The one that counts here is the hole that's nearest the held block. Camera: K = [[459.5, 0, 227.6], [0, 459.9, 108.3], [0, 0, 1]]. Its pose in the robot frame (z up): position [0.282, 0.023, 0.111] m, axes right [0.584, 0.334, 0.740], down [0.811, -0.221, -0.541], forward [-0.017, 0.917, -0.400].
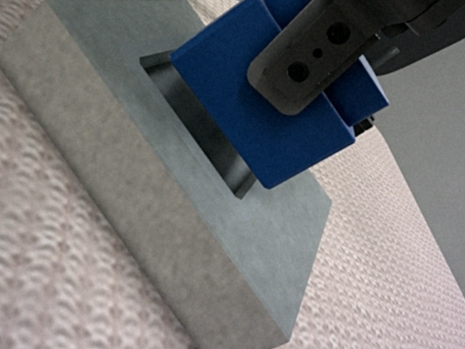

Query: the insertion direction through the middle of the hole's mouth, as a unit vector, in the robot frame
[0.00, 0.00, -1.00]
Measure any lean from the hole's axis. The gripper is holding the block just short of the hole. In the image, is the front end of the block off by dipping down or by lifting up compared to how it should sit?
up
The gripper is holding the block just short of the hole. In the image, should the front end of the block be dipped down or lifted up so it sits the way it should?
down
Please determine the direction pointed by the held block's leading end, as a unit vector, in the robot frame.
[-0.06, -0.08, -0.99]
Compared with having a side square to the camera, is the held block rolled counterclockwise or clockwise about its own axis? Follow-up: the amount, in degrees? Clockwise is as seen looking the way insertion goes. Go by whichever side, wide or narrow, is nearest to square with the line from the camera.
10.5° counterclockwise
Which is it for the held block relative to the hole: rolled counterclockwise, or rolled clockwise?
Counterclockwise
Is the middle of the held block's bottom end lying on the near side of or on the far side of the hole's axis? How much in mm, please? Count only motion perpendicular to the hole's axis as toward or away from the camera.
0.5 mm to the far side
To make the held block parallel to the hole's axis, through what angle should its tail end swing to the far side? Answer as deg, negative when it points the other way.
-4.6
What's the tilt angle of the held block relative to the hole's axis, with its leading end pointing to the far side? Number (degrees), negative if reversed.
-4.6
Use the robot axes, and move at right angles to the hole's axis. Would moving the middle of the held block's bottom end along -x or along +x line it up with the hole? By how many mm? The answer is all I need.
0.2 mm -x
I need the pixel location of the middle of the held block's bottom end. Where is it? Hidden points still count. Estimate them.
(231, 101)
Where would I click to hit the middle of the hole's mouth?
(217, 110)
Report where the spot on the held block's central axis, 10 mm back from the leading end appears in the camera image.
(251, 88)
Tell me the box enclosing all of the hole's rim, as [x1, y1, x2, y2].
[135, 42, 279, 202]
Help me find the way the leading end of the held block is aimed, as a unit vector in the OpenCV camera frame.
[-0.80, 0.51, 0.32]
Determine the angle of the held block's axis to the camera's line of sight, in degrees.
72.0
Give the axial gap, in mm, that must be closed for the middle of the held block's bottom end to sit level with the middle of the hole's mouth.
7.3 mm
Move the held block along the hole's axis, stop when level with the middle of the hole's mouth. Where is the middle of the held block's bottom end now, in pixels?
(218, 110)
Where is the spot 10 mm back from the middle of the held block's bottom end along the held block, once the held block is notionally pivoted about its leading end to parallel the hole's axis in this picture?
(250, 87)
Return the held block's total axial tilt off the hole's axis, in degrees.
5.8
